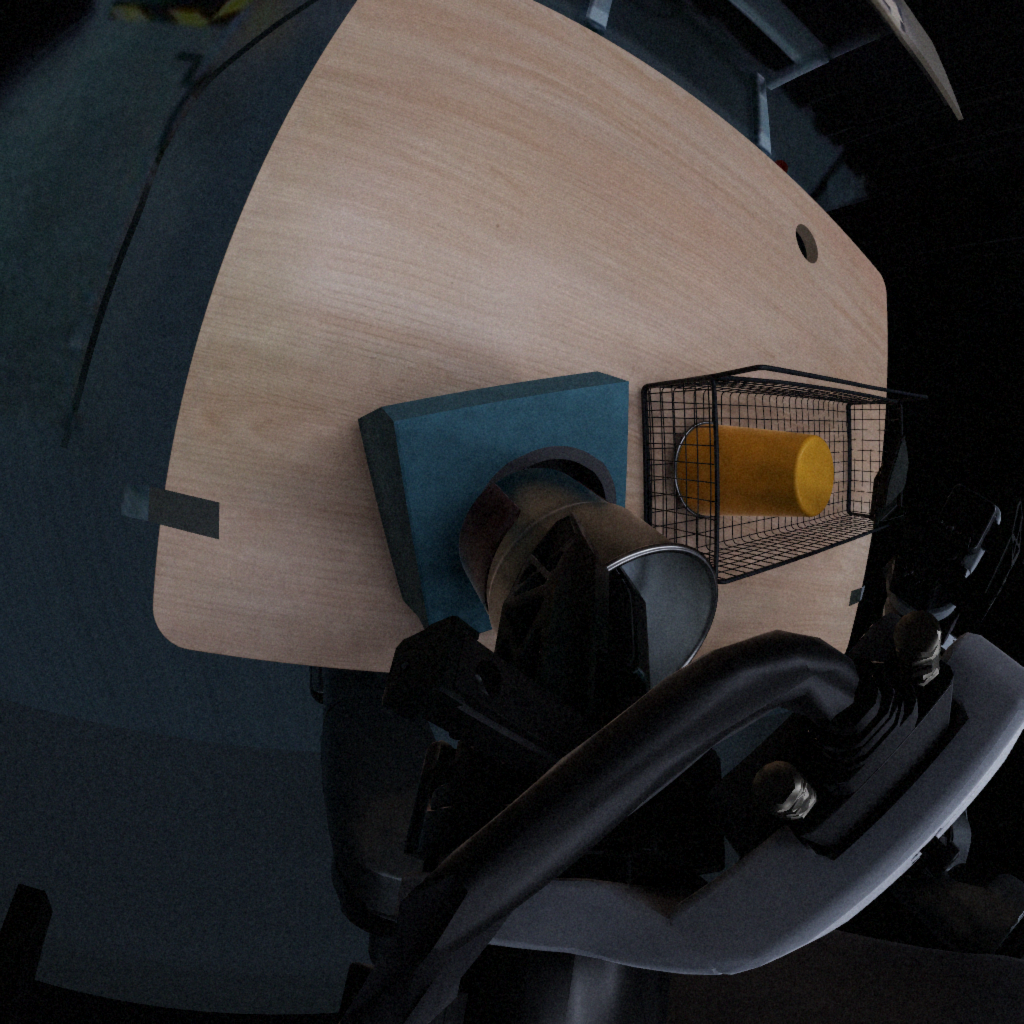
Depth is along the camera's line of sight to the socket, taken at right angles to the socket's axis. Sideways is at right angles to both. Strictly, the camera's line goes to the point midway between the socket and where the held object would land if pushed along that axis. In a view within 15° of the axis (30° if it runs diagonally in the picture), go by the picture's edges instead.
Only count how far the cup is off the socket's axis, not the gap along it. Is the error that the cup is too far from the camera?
No
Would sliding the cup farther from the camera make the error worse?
No
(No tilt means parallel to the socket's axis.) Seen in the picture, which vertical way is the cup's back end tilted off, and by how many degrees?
Down, 2.1°
